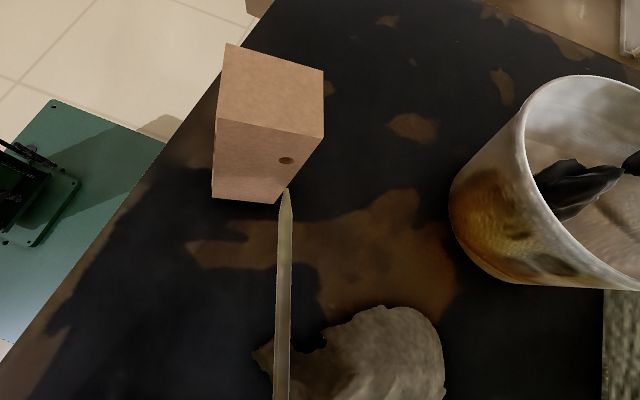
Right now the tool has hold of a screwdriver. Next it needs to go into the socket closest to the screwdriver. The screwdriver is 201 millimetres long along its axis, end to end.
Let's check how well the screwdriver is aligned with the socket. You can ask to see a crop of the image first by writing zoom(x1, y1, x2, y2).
zoom(220, 110, 340, 230)
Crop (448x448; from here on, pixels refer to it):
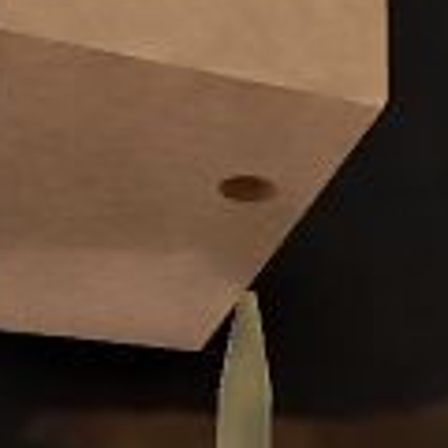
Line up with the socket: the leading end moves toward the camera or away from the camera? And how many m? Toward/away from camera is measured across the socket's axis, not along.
Toward, 0.0046 m
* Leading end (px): [247, 293]
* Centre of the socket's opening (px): [248, 189]
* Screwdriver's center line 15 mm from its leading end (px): [245, 414]
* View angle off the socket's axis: 64°
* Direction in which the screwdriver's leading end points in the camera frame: [-0.02, -0.96, 0.28]
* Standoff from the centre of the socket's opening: 0.0118 m
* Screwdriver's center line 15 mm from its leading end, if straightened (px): [243, 413]
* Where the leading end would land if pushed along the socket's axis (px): [250, 206]
